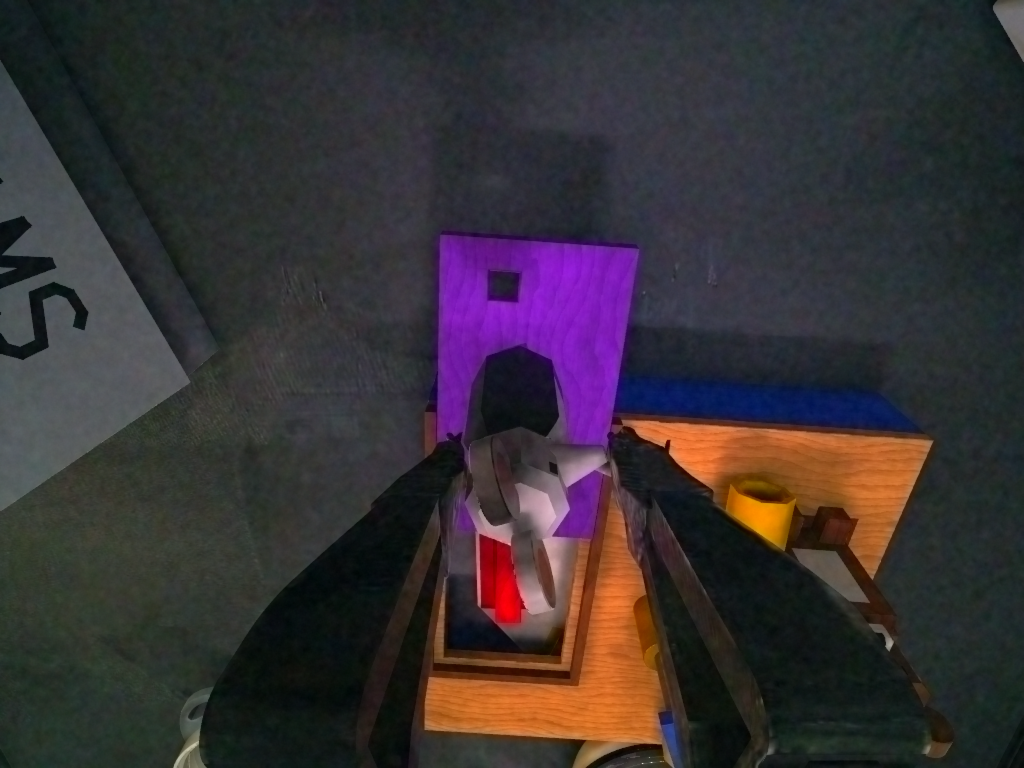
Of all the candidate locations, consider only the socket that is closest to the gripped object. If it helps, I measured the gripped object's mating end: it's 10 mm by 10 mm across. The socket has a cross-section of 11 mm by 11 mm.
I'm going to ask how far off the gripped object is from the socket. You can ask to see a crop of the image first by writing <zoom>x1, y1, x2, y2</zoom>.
<zoom>430, 220, 640, 430</zoom>
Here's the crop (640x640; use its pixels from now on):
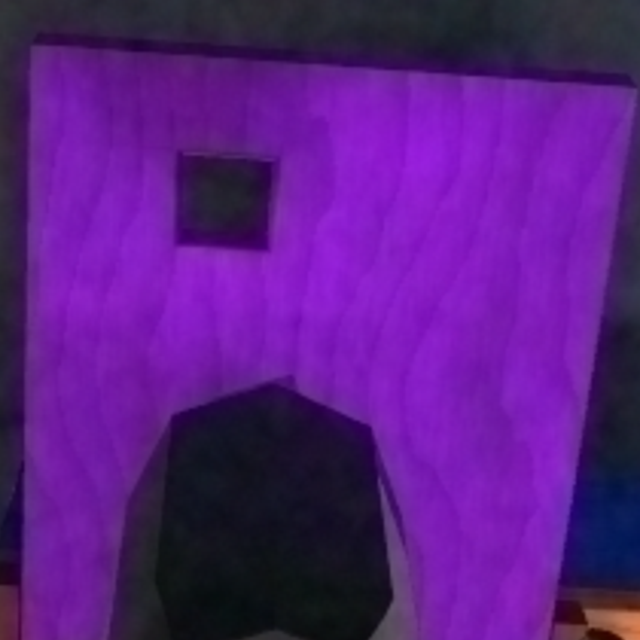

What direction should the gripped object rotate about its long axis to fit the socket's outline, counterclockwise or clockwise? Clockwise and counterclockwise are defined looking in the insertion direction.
Clockwise

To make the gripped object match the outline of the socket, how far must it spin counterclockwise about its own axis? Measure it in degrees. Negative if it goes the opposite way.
-23

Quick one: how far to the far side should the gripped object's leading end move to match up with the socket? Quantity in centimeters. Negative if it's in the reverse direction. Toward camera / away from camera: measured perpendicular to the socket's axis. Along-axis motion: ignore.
-1.54

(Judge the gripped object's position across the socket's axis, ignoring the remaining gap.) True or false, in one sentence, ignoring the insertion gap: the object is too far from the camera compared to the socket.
True, it is too far from the camera.

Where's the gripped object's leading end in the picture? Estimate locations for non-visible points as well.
[264, 411]

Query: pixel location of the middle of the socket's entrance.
[226, 203]

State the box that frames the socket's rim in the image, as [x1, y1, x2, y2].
[176, 154, 276, 252]

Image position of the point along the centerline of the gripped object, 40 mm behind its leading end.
[265, 584]

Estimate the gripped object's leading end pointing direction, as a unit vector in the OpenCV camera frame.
[0.01, -0.45, 0.89]

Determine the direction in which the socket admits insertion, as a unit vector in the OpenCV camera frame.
[0.02, -0.44, 0.90]

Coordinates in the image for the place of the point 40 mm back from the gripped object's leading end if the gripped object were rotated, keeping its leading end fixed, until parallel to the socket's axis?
[259, 580]

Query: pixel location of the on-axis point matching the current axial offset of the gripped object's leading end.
[218, 280]

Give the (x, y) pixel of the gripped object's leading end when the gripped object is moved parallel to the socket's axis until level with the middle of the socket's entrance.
[267, 323]

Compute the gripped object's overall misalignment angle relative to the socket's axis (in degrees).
1 degree
